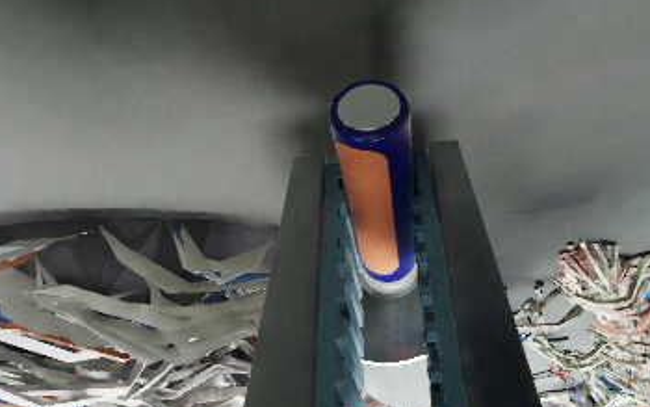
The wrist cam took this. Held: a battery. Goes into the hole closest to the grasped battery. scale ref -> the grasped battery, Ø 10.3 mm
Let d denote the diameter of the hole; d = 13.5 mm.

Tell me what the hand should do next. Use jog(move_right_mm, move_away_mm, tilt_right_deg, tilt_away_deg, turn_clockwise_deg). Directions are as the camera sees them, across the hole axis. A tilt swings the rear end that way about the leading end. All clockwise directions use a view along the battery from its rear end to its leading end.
jog(0.4, 1.5, -5, -1, 0)
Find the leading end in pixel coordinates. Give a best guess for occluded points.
(390, 269)
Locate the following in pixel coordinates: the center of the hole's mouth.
(390, 262)
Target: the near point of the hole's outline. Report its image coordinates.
(402, 296)
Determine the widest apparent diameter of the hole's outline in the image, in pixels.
72 px
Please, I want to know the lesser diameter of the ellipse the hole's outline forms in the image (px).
67 px
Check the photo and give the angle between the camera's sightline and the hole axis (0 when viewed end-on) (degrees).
24 degrees
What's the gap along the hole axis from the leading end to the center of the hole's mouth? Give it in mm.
0.5 mm
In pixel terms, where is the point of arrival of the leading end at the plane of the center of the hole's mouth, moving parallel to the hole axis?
(391, 270)
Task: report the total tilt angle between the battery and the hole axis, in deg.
5 degrees
